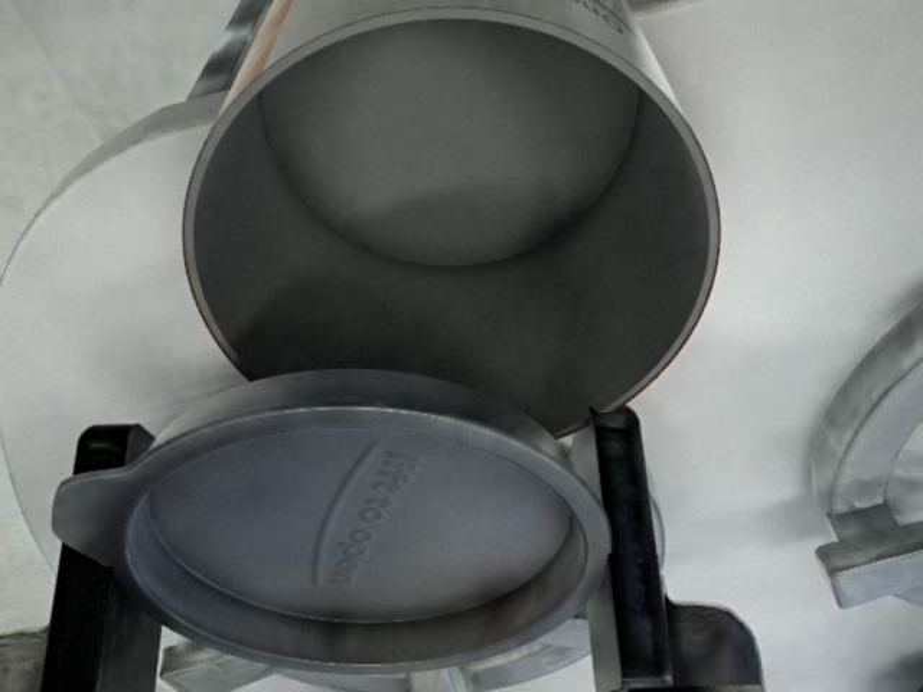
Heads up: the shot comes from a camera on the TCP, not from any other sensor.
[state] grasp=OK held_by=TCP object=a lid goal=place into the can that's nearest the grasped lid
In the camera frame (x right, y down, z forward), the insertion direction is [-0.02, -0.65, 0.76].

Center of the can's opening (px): (452, 275)
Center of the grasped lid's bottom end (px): (364, 517)
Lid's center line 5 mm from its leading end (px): (362, 549)
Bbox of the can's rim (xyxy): [193, 20, 710, 446]
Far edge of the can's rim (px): (437, 449)
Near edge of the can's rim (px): (474, 16)
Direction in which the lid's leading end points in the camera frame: [-0.03, -0.71, 0.70]
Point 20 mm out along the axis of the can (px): (454, 387)
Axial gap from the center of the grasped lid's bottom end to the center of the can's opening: 0.99 cm
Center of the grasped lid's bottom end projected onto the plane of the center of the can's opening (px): (369, 463)
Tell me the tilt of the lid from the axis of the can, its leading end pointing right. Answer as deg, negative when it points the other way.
-1
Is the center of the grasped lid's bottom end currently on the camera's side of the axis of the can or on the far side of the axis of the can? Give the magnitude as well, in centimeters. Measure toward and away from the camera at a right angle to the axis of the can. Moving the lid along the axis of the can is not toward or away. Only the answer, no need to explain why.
Far side, 3.44 cm
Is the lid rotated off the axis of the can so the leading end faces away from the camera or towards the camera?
Towards
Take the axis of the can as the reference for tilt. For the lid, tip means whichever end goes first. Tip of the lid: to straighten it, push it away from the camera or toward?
Away
